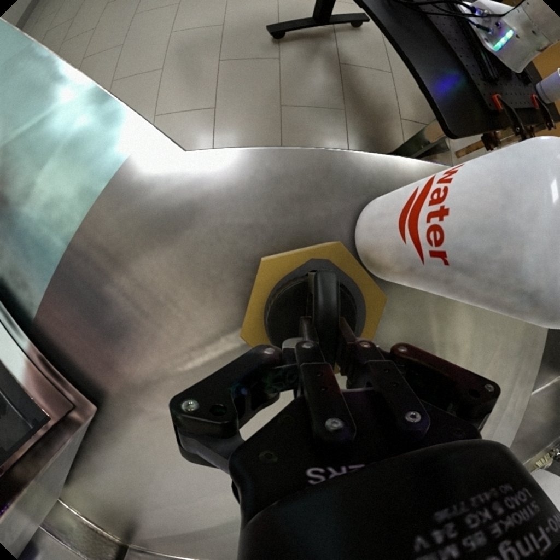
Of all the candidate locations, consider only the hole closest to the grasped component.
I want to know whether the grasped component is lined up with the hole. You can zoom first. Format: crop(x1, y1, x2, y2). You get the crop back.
crop(200, 230, 380, 410)
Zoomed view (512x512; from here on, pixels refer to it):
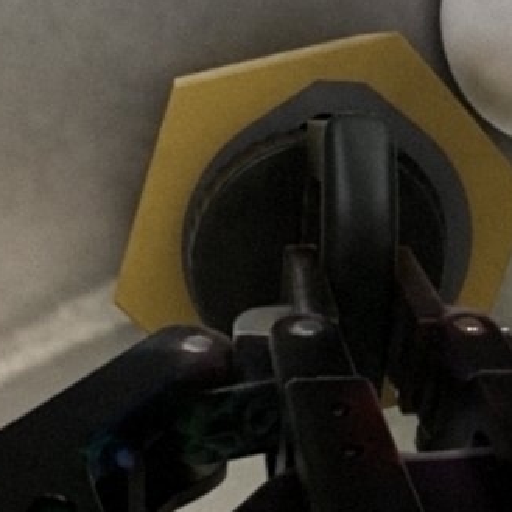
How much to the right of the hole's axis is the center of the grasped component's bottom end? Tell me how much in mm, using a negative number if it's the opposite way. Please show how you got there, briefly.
Leading end at (309, 247), hole at (331, 248)
Gap along the axis ≈ 0.9 mm
Pushed straight in, it lands at (308, 246)
Its miss has a component of 23.2 px left
Scale that way ≈ 3.41 px/mm
Offset = 23.2 / 3.41 = 6.8 mm
So: -6.8
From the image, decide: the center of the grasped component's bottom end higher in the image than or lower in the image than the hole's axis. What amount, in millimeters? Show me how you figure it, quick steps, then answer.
Leading end at (309, 247), hole at (331, 248)
Gap along the axis ≈ 0.9 mm
Pushed straight in, it lands at (308, 246)
Its miss has a component of 3.3 px toward the top of the picture
Scale that way ≈ 3.35 px/mm
Offset = 3.3 / 3.35 = 1.0 mm
So: Higher, 1.0 mm
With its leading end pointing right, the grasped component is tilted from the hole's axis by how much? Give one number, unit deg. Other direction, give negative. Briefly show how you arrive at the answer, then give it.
Leading end at (309, 247)
50 mm back along its center line: (343, 305)
If it were straight, that would be at (345, 303)
The difference has a component of 2.4 px left
At about 4.38 px/mm, that's 2.4 / 4.38 = 0.5 mm
Its tail end leans asin(0.5 / 50) = 1° that way, so its leading end points right
So: 1
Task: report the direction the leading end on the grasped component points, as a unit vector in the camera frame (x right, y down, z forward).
[-0.05, -0.13, 0.99]
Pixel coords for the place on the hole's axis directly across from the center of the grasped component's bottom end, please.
(332, 249)
